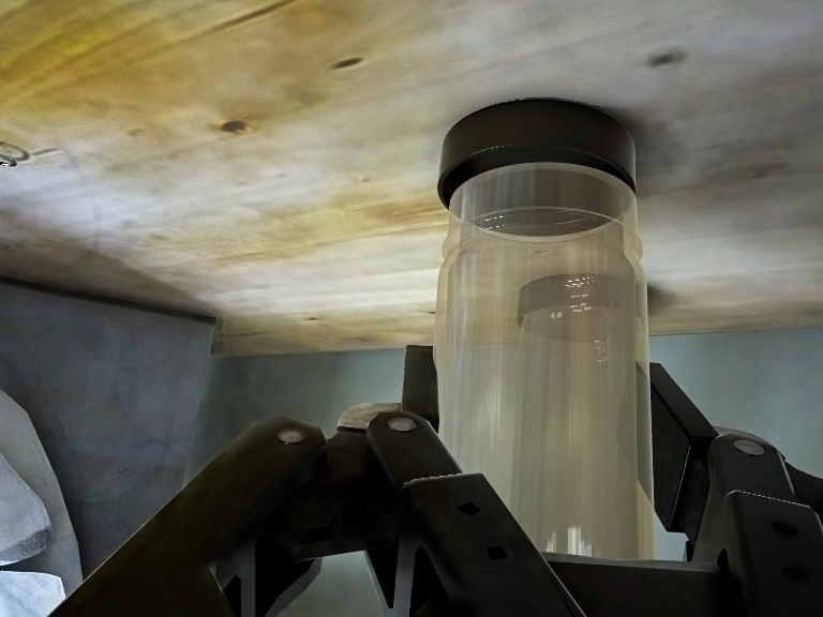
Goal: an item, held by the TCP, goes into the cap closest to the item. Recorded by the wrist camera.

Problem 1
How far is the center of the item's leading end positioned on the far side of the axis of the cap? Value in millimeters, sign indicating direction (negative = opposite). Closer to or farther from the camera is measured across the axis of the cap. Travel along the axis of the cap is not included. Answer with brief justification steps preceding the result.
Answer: Leading end at (540, 209), cap at (533, 196)
Gap along the axis ≈ 6.1 mm
Pushed straight in, it lands at (541, 186)
Its miss has a component of 10.1 px to the near side
Scale that way ≈ 1.9 px/mm
Offset = 10.1 / 1.9 = 5.3 mm
Final answer: -5.3
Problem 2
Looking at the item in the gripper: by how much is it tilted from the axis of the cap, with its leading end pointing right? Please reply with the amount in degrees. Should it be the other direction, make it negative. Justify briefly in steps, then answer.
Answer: Leading end at (540, 209)
50 mm back along its center line: (537, 412)
If it were straight, that would be at (530, 412)
The difference has a component of 6.3 px right
At about 4.58 px/mm, that's 6.3 / 4.58 = 1.4 mm
Its back end leans asin(1.4 / 50) = 2° that way, so its leading end points left
Final answer: -2
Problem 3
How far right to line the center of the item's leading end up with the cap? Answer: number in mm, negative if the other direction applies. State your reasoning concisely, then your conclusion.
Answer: Leading end at (540, 209), cap at (533, 196)
Gap along the axis ≈ 6.1 mm
Pushed straight in, it lands at (541, 186)
Its miss has a component of 7.8 px right
Scale that way ≈ 4.05 px/mm
Offset = 7.8 / 4.05 = 1.9 mm
Final answer: -1.9
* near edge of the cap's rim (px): (535, 146)
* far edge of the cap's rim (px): (532, 235)
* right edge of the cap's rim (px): (630, 198)
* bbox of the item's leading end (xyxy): [449, 161, 636, 245]
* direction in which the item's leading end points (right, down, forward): [0.07, -0.95, 0.31]
